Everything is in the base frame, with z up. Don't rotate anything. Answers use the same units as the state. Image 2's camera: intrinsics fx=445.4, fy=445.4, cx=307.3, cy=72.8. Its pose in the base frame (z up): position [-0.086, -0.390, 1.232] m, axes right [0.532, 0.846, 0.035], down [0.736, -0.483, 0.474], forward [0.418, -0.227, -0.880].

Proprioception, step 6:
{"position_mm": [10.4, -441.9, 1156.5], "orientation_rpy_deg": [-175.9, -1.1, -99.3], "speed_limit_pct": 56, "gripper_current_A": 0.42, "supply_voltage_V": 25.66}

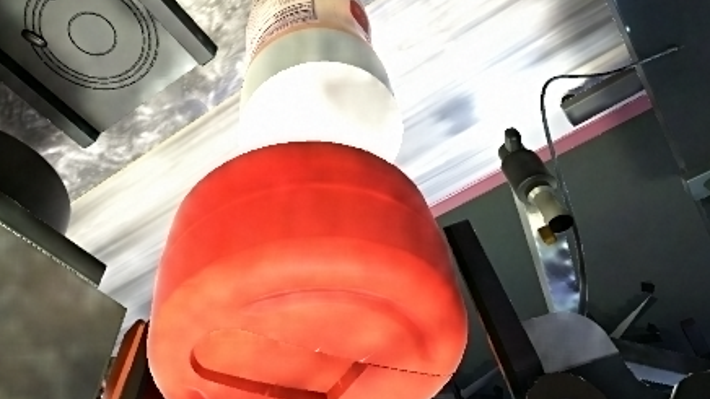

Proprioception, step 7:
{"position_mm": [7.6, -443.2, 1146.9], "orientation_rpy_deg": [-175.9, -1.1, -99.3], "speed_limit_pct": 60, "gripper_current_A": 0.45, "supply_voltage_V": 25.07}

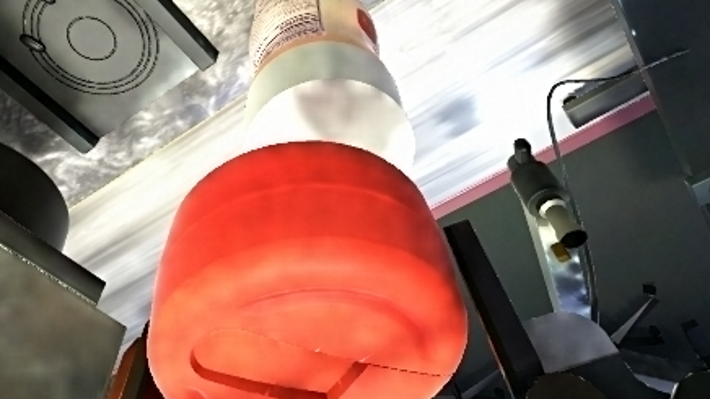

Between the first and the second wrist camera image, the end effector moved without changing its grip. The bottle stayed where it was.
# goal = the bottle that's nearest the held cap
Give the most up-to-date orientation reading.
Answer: [-175.9, -1.1, -99.3]
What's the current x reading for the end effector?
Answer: 7.6
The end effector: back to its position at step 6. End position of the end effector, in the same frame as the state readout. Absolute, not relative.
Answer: [10.4, -441.9, 1156.5]
